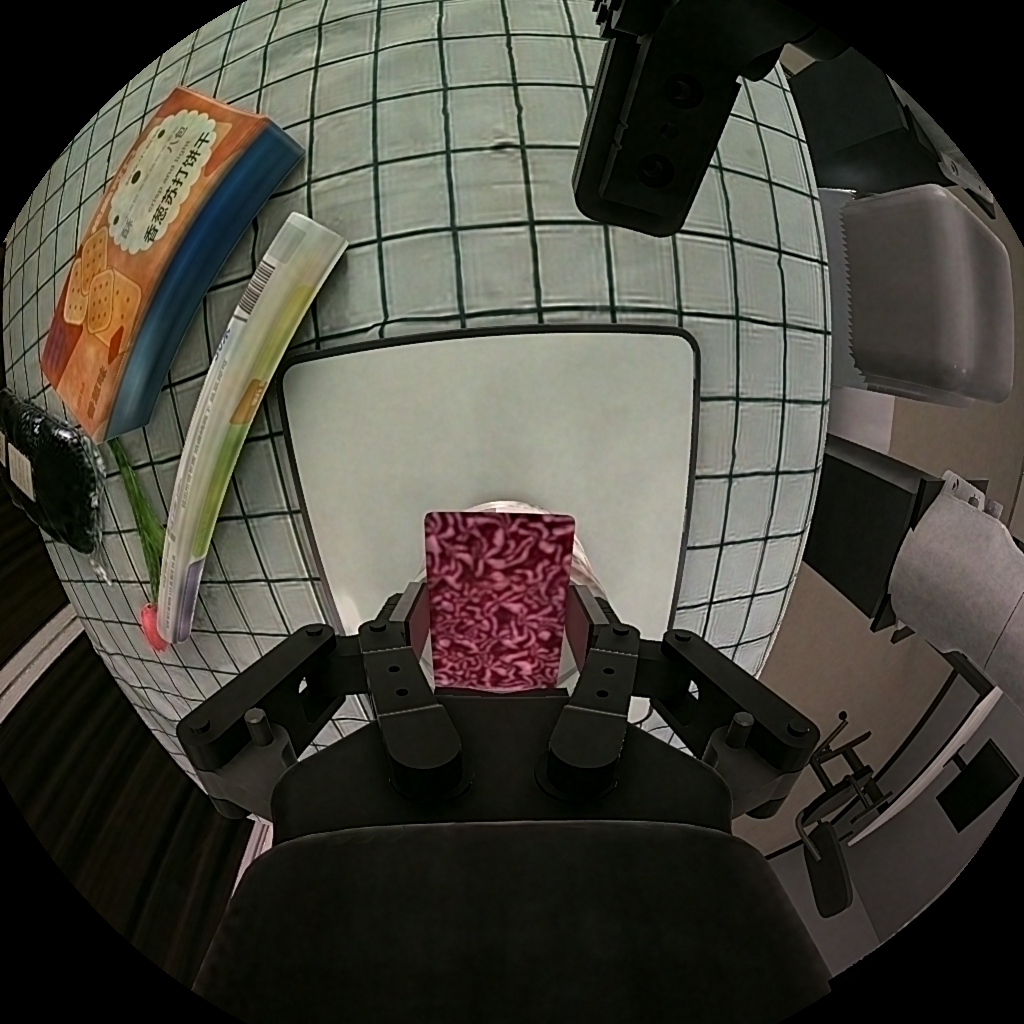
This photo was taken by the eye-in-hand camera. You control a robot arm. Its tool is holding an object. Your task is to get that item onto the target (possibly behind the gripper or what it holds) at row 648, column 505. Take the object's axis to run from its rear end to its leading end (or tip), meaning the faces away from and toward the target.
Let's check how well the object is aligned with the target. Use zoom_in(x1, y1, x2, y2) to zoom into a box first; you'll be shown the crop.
zoom_in(170, 360, 680, 870)
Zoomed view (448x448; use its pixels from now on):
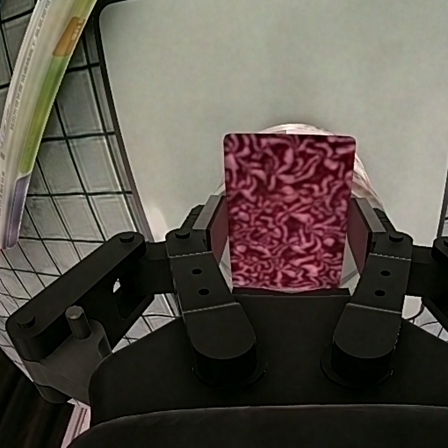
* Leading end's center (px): (286, 221)
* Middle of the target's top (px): (294, 253)
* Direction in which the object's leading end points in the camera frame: [-0.04, -0.30, 0.95]
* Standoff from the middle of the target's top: 4.4 mm
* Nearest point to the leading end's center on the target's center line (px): (295, 259)
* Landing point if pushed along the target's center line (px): (286, 216)
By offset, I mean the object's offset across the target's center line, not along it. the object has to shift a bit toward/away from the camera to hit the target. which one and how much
away, 24.4 mm
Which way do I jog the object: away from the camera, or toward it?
away
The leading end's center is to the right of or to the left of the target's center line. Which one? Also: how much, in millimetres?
3.6 mm left
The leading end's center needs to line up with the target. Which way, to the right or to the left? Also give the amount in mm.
3.6 mm right
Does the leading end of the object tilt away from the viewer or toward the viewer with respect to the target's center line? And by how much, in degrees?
5 deg away
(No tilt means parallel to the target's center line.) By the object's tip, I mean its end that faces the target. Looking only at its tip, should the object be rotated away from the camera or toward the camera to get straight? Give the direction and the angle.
Toward the camera, 5°
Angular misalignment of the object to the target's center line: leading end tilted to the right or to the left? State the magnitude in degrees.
0 deg
